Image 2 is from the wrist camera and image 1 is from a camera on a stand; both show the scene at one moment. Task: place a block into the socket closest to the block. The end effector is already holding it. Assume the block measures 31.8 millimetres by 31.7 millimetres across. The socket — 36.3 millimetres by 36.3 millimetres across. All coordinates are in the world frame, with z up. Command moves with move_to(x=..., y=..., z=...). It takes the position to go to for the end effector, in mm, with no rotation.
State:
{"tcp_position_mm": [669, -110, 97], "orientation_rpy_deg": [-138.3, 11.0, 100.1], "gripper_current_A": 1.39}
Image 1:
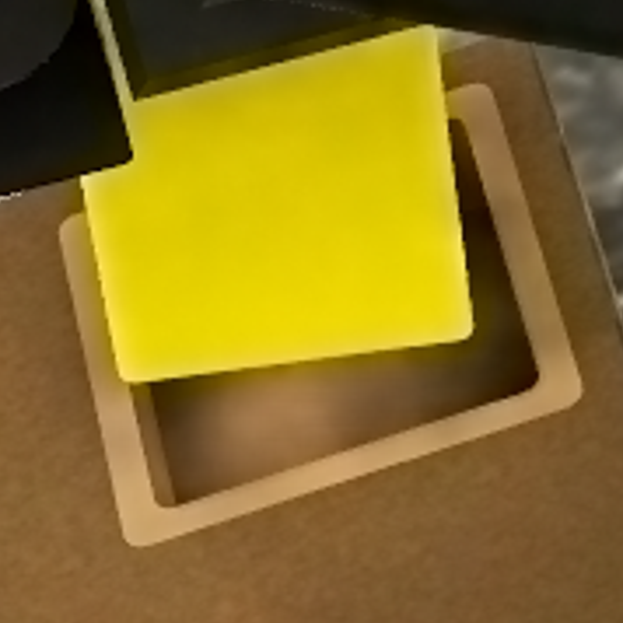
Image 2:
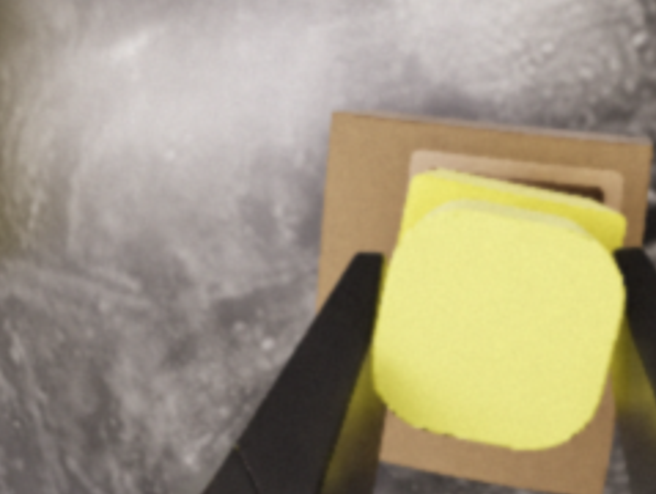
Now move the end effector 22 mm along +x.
move_to(x=691, y=-110, z=97)
